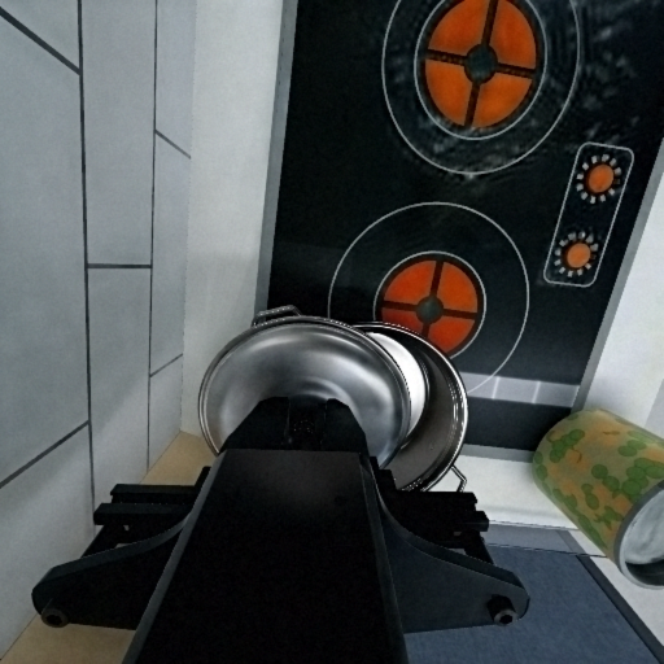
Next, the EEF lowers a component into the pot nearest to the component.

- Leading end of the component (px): x=305, y=416
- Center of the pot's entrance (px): x=364, y=425
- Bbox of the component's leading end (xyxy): [199, 315, 410, 496]
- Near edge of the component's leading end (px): x=291, y=315
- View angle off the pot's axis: 30°
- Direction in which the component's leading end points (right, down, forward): [-0.02, -0.34, 0.94]
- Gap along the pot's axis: 8.7 mm
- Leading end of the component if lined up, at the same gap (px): x=366, y=435
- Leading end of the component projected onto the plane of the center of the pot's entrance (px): x=306, y=406
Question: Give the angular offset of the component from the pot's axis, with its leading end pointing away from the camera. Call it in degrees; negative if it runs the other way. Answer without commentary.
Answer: -6
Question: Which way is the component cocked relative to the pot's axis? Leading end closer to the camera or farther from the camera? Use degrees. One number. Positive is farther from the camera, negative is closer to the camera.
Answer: -6
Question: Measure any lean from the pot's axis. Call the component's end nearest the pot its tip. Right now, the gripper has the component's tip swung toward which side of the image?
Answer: Right
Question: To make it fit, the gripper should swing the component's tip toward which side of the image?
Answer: Left
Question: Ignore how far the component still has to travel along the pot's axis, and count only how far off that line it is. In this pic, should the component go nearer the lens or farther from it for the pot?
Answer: Farther
